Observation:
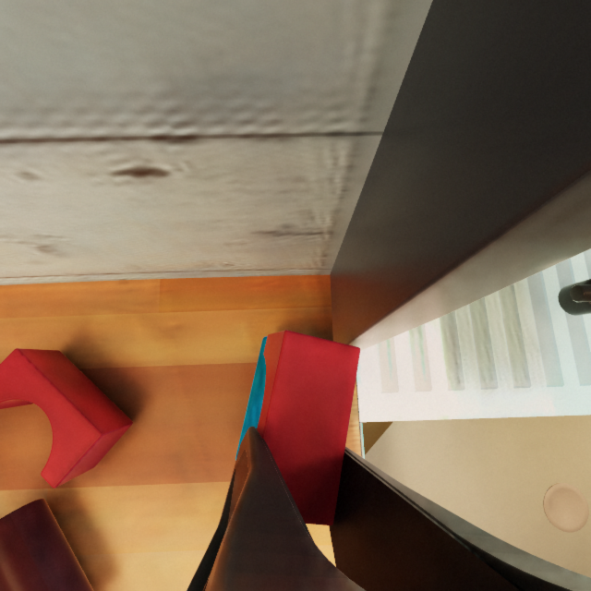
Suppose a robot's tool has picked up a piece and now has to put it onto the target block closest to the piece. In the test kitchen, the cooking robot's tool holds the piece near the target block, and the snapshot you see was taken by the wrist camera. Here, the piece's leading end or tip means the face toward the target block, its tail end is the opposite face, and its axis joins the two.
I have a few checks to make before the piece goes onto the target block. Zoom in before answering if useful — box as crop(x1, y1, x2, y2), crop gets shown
crop(170, 291, 470, 591)
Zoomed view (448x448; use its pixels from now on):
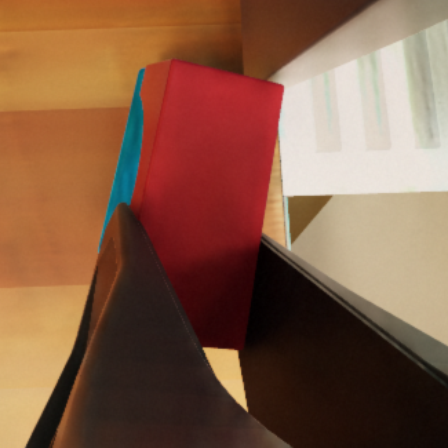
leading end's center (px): [173, 180]
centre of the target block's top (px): [165, 168]
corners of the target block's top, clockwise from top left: [138, 67], [231, 86], [194, 279], [95, 257]
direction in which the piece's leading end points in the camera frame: [-0.30, 0.16, 0.94]
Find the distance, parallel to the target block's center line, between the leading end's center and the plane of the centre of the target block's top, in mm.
Can't tell exactly from nearly end-on: probably 0 to 16 mm. A look from the side would settle it.
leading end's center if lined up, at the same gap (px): [164, 173]
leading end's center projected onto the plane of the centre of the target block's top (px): [174, 175]
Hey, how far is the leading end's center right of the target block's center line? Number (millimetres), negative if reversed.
3
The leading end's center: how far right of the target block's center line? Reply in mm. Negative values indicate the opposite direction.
3
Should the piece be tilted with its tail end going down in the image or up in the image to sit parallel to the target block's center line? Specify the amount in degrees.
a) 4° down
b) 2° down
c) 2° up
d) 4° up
c
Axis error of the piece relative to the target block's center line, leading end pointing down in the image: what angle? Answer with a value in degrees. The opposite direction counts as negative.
-2
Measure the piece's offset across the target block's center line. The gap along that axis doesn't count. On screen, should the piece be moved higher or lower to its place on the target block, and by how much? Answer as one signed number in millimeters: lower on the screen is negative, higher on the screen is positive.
+2 mm
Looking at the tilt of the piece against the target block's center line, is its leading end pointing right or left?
left
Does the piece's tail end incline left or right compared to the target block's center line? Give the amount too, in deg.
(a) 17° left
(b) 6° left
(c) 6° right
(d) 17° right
d
